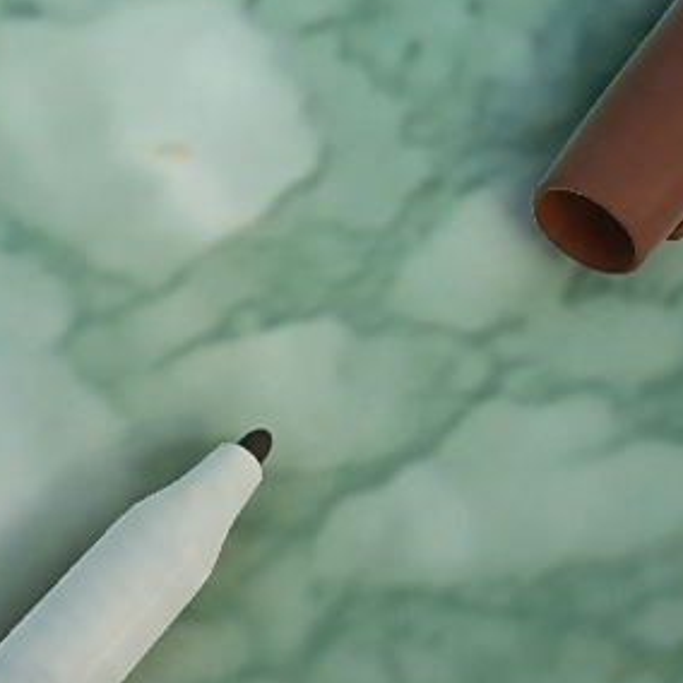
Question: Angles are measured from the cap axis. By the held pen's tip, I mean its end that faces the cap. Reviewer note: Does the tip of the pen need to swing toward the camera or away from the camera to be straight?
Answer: The tip needs to swing 4° toward the camera.

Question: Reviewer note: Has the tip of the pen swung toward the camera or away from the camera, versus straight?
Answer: The tip has swung 4° away from the camera.

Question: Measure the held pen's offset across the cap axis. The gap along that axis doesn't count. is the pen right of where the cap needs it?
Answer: no

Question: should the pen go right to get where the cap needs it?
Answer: yes

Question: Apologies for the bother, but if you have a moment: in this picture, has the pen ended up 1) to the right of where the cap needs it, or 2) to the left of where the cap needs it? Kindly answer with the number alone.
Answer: 2

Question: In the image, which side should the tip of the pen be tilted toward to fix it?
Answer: Left
